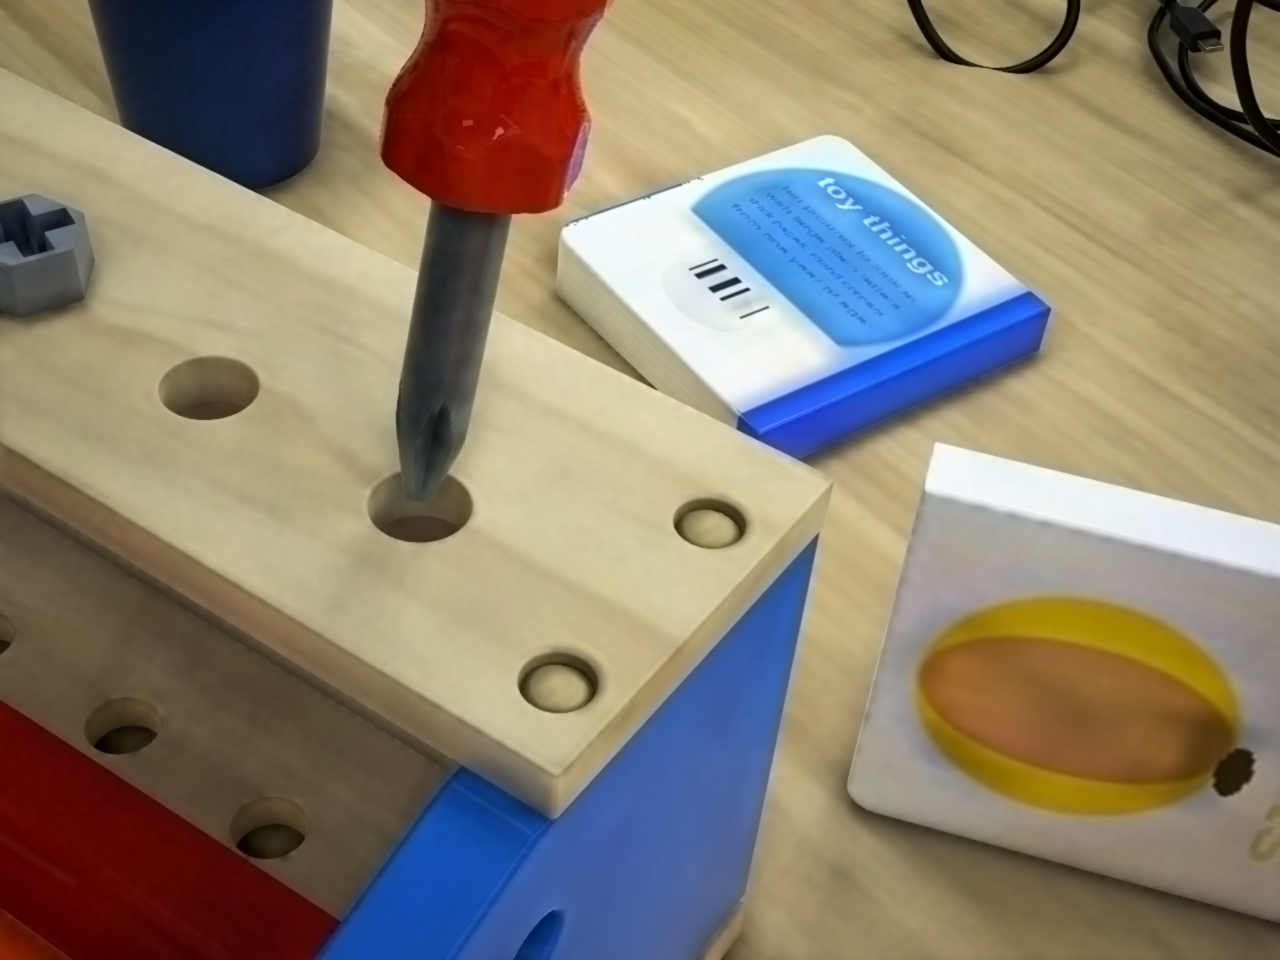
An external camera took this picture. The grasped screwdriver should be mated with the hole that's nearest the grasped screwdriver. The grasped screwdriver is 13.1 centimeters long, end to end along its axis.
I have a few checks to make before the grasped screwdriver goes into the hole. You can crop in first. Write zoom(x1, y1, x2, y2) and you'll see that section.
zoom(290, 330, 560, 600)
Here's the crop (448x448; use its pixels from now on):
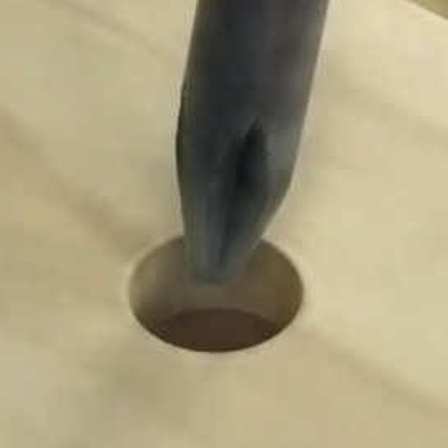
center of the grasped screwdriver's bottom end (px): [211, 273]
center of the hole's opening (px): [215, 289]
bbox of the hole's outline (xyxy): [128, 231, 301, 350]
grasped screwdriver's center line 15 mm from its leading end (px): [238, 132]
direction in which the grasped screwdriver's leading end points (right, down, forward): [-0.22, 0.78, 0.59]
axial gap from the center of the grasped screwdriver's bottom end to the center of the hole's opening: 2.4 mm
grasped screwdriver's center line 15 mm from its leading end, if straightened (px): [211, 139]
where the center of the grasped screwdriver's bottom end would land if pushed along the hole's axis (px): [211, 294]
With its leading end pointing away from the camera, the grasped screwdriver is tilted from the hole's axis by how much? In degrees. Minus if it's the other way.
-4.7
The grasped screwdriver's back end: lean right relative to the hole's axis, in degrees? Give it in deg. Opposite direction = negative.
8.4
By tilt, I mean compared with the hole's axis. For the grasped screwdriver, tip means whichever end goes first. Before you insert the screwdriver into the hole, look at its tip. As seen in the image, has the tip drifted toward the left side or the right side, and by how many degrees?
The left side, 8.4 degrees
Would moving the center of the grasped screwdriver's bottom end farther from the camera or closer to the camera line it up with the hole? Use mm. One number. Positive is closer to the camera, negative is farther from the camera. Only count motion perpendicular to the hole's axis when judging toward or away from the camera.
-0.6
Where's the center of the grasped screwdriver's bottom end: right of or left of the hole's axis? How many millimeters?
0.3 mm left
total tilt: 9.6 deg
